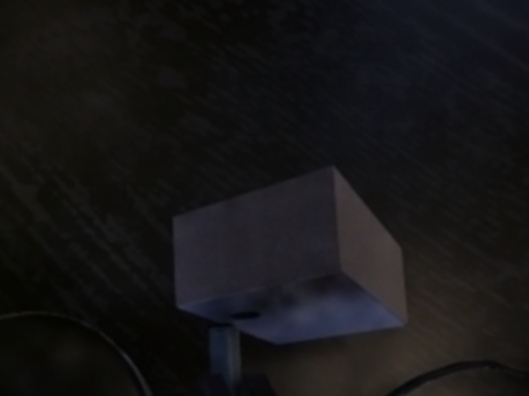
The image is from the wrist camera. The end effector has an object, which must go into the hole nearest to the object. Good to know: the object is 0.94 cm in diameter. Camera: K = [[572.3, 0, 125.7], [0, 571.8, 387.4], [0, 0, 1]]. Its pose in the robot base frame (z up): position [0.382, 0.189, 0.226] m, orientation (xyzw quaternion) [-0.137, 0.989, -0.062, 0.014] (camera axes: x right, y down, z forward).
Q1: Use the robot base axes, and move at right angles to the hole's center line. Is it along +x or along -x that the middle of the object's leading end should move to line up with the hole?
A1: -x

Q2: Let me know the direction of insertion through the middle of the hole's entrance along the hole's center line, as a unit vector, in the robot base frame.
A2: [0.29, -0.96, 0.00]

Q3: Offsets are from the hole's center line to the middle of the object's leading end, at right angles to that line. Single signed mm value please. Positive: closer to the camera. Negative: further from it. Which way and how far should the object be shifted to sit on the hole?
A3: -3

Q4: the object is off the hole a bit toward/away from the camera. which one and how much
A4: toward, 3 mm

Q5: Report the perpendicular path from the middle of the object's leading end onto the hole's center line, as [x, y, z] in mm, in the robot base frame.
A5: [-7.1, -2.2, -2.2]

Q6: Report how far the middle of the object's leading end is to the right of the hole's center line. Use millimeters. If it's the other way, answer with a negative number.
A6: -7

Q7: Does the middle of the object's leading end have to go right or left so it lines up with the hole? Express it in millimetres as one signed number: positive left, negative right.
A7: -7

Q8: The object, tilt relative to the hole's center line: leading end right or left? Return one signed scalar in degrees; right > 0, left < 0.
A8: 0

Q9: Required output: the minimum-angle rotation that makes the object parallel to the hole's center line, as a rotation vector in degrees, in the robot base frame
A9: [1, 0, -1]

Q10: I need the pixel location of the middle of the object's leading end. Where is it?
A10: (223, 324)

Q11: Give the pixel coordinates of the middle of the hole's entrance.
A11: (245, 315)

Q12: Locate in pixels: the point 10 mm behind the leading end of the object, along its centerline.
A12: (225, 355)

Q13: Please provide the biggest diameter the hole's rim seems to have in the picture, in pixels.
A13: 32 px

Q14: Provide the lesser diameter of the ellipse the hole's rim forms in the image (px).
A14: 8 px

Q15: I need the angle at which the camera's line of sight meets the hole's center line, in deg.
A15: 76°

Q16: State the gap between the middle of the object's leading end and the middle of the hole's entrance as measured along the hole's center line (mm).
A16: 3 mm

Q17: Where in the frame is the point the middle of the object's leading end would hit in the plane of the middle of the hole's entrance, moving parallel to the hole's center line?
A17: (222, 314)

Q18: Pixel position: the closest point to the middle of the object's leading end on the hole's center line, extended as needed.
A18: (245, 325)
